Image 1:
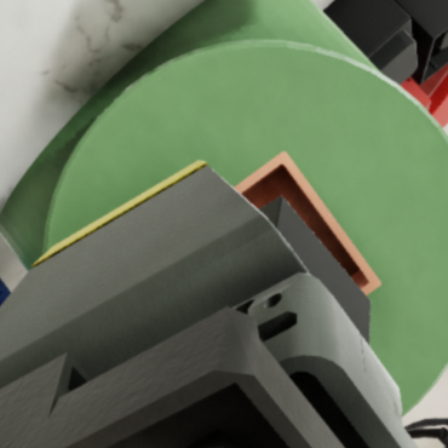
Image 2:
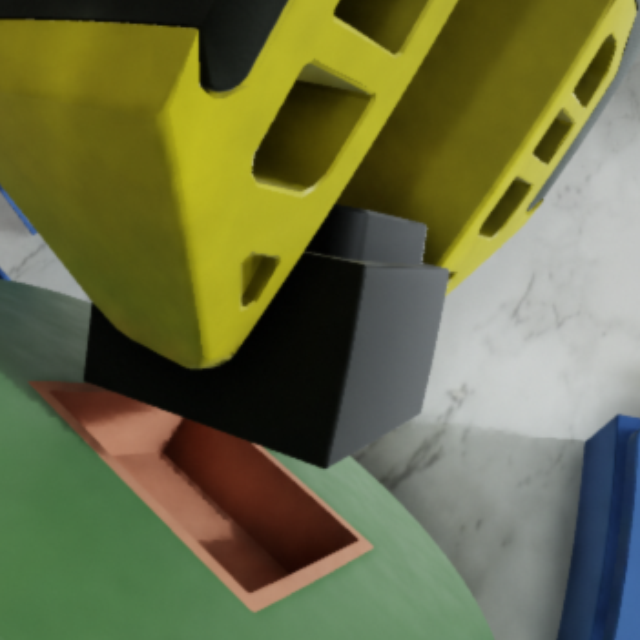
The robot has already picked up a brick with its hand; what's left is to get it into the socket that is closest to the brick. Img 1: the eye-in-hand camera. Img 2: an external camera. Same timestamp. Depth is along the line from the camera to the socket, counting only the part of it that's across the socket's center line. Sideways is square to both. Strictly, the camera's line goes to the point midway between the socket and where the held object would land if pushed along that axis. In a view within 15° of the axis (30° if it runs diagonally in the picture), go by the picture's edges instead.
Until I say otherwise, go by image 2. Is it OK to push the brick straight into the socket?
Not yet. Swing the brick's tail end 22.3° right, pivoting on its leading end. Then slide it straight in.
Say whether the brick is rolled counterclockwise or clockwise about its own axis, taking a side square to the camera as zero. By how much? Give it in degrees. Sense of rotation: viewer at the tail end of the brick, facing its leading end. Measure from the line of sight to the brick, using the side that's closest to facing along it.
Clockwise, 26.8°
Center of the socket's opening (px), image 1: [265, 268]
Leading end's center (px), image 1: [267, 283]
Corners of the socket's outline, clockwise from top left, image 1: [158, 253], [282, 163], [370, 282], [248, 367]
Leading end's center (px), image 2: [264, 398]
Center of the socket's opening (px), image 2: [218, 472]
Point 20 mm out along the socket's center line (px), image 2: [305, 340]
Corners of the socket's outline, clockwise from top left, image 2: [47, 390], [197, 395], [359, 540], [248, 594]
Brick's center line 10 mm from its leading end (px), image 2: [278, 317]
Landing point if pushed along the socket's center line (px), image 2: [216, 470]
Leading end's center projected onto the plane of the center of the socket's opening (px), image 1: [263, 269]
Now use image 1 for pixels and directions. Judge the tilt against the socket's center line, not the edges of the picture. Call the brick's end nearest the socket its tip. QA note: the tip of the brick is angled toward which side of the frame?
Right
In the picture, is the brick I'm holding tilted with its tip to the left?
No
